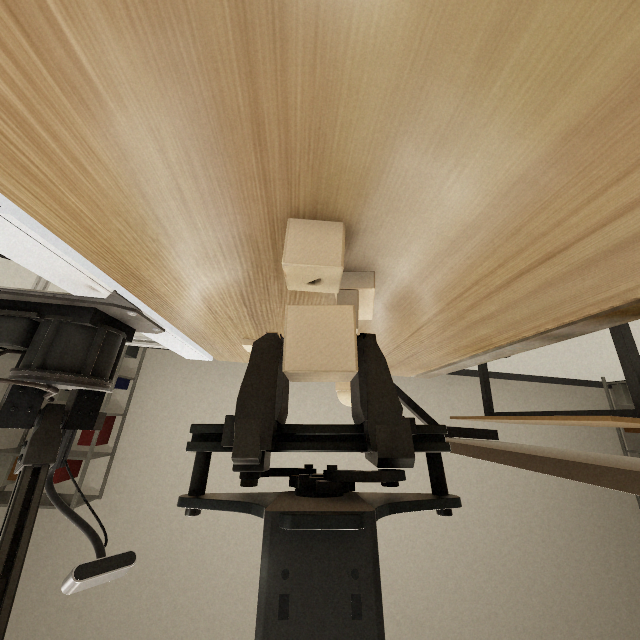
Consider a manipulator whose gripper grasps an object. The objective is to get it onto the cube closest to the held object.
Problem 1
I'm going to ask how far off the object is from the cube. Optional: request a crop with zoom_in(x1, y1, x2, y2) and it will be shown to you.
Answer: zoom_in(240, 180, 450, 390)
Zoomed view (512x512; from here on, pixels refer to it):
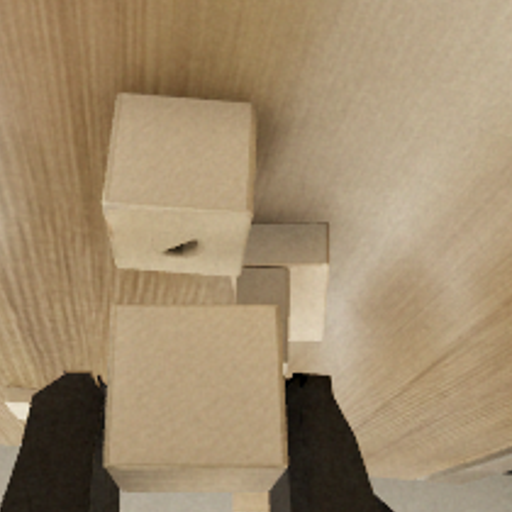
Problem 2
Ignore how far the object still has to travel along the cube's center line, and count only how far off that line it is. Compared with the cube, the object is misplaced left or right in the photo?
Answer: Right
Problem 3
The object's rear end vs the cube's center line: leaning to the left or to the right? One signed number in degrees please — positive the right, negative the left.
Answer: +4
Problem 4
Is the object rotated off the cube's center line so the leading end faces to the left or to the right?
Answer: left
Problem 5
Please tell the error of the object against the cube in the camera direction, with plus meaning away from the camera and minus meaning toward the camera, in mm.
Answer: -8 mm
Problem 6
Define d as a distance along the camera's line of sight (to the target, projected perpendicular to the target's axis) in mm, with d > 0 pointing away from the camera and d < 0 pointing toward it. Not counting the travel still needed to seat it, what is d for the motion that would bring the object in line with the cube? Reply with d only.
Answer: 8
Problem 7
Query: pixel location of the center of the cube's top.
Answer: (177, 245)
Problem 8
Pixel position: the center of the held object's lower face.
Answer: (196, 333)
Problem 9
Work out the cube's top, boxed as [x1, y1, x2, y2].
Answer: [100, 205, 254, 279]
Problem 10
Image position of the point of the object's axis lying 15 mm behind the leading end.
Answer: (196, 405)
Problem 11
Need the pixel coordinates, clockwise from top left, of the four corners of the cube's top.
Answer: (100, 205), (254, 216), (240, 279), (113, 270)
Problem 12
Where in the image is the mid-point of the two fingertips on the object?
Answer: (196, 395)
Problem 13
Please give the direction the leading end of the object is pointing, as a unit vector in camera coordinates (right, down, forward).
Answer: [0.00, -0.94, 0.35]
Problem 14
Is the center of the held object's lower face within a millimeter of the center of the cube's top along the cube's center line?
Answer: no
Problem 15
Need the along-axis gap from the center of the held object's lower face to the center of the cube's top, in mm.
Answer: 24
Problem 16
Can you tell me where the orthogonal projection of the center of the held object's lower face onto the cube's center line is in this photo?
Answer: (168, 344)
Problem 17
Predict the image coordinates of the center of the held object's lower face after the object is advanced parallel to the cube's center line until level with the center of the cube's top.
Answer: (204, 230)
